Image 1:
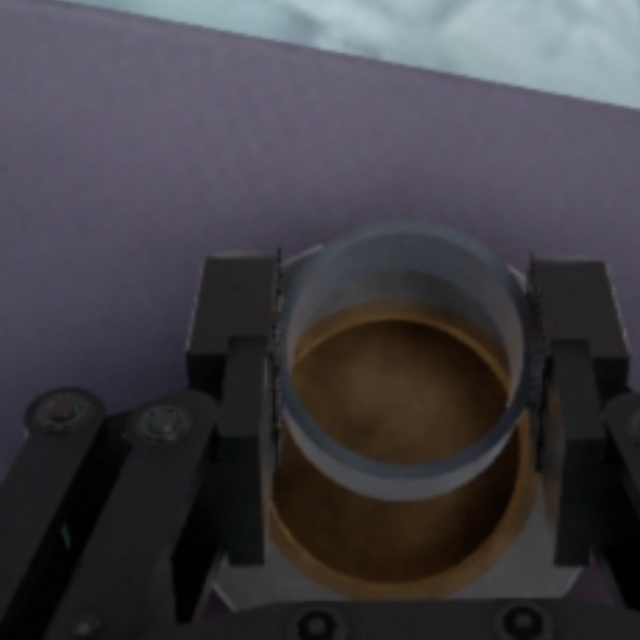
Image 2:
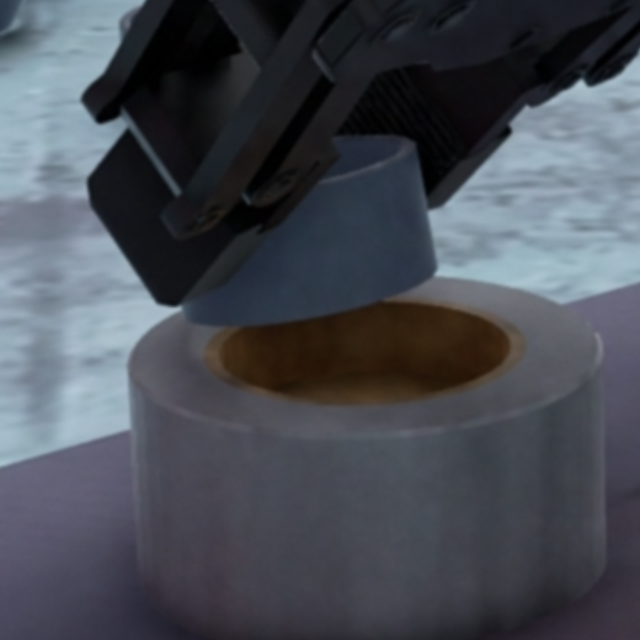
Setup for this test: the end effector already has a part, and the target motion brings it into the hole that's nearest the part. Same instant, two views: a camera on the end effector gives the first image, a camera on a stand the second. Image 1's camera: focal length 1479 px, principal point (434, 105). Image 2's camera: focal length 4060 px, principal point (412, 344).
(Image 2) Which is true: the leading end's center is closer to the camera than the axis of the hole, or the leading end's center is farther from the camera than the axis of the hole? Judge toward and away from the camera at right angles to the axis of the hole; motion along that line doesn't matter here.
farther
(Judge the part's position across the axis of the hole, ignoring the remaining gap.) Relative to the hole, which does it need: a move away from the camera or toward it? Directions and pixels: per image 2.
toward
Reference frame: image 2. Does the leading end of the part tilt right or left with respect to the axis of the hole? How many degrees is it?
right, 8°
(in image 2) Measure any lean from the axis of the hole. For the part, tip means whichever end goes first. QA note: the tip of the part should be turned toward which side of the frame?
Left
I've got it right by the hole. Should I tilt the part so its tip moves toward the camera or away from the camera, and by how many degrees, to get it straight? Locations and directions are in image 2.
Tip away from the camera, 7°
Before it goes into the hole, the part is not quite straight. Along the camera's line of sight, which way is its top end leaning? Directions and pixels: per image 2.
Away from the camera
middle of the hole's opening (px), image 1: (395, 449)
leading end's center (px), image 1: (401, 375)
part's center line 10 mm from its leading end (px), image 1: (404, 354)
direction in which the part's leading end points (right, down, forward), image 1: [-0.05, 0.40, 0.91]
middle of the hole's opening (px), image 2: (364, 348)
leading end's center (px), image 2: (310, 290)
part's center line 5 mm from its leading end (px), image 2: (302, 247)
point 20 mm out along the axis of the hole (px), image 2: (359, 179)
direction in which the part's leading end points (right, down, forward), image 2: [0.18, 0.96, 0.22]
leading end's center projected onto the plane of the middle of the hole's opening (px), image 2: (311, 332)
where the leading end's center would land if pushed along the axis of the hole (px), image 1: (399, 377)
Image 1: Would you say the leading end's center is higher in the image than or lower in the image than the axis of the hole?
higher
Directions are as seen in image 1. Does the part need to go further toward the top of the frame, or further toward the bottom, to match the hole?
Further toward the bottom
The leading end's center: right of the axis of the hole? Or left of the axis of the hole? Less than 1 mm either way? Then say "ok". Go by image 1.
ok
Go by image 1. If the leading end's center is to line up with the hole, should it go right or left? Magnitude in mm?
0 mm
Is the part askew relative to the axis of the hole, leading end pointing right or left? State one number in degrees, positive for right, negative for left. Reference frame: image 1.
1
